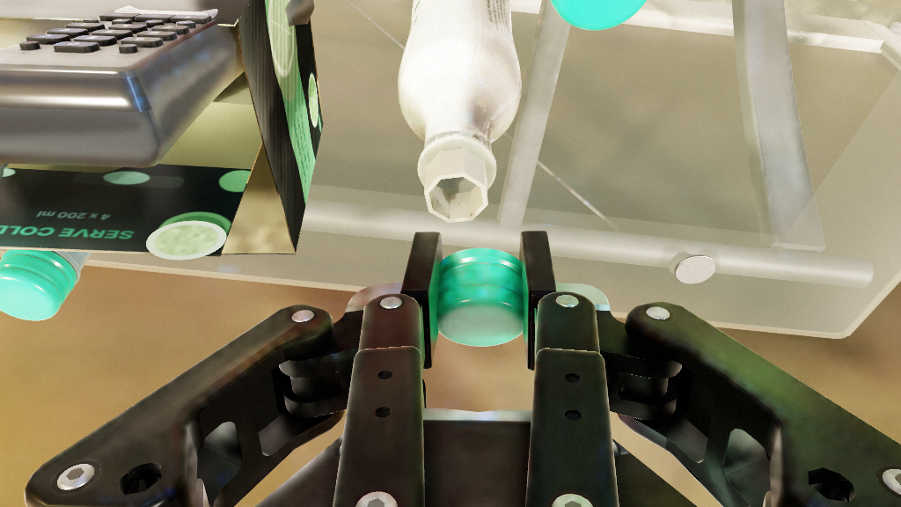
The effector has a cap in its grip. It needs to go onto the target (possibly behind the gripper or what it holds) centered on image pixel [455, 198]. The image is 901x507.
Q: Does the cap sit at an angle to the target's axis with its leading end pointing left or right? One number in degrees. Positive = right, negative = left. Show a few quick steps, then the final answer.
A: Leading end at x=480, y=274
10 mm back along its center line: x=480, y=304
If it were straight, that would be at x=480, y=301
The difference has a component of 0.1 px left
At about 3.72 px/mm, that's 0.1 / 3.72 = 0.0 mm
Its tail end leans asin(0.0 / 10) = 0° that way
Answer: 0

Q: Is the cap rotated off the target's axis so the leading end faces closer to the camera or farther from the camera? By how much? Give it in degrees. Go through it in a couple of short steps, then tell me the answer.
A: Leading end at x=480, y=274
10 mm back along its center line: x=480, y=304
If it were straight, that would be at x=480, y=301
The difference has a component of 4.1 px farther from the camera
At about 2.47 px/mm, that's 4.1 / 2.47 = 1.7 mm
Its tail end leans asin(1.7 / 10) = 10° that way, so its leading end points closer to the camera
Answer: Closer, 10°

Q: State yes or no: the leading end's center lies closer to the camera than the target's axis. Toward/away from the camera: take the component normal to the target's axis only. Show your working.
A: Leading end at x=480, y=274, target at x=455, y=198
Gap along the axis ≈ 30.1 mm
Pushed straight on, it lands at x=479, y=206
Its miss has a component of 7.3 px farther from the camera
Scale that way ≈ 2.48 px/mm
Offset = 7.3 / 2.48 = 2.9 mm
Answer: No

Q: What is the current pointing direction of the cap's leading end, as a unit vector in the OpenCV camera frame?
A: [0.03, -0.80, 0.60]
